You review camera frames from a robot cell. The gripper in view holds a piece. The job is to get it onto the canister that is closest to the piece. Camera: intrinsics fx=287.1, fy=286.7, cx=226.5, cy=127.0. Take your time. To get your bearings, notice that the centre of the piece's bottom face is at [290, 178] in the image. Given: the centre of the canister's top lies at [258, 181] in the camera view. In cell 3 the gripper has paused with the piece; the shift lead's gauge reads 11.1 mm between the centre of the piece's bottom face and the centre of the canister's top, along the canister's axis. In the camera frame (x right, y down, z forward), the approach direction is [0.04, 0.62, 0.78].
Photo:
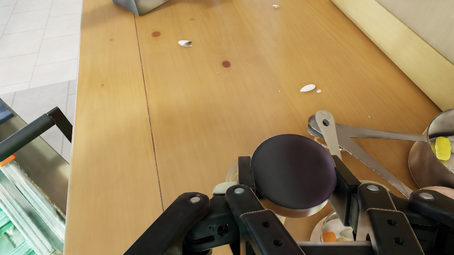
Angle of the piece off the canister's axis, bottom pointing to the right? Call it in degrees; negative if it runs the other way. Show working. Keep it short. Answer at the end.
Bottom at [290, 178]
10 mm back along its center line: [292, 169]
If it were straight, that would be at [292, 169]
The difference has a component of 0.1 px to the right
At about 1.99 px/mm, that's 0.1 / 1.99 = 0.1 mm
Its back end leans asin(0.1 / 10) = 1° that way, so its bottom points to the left
Final answer: -1

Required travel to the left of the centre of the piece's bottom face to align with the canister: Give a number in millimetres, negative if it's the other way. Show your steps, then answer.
Bottom at [290, 178], canister at [258, 181]
Gap along the axis ≈ 11.1 mm
Pushed straight on, it lands at [287, 187]
Its miss has a component of 29.7 px to the right
Scale that way ≈ 1.76 px/mm
Offset = 29.7 / 1.76 = 16.9 mm
Final answer: 16.9

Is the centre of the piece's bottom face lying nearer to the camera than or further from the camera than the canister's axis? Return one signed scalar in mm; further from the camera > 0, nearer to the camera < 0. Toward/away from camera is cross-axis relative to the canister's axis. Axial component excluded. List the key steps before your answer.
Bottom at [290, 178], canister at [258, 181]
Gap along the axis ≈ 11.1 mm
Pushed straight on, it lands at [287, 187]
Its miss has a component of 0.1 px nearer to the camera
Scale that way ≈ 1.54 px/mm
Offset = 0.1 / 1.54 = 0.1 mm
Final answer: -0.1

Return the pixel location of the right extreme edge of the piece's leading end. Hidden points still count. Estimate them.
[331, 187]

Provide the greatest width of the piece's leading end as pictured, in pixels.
84

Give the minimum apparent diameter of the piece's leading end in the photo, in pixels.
71

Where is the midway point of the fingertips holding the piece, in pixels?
[285, 170]

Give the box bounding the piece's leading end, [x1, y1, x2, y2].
[249, 145, 331, 218]

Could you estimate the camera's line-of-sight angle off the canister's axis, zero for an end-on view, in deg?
28

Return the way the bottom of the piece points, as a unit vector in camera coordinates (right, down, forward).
[0.04, 0.61, 0.79]
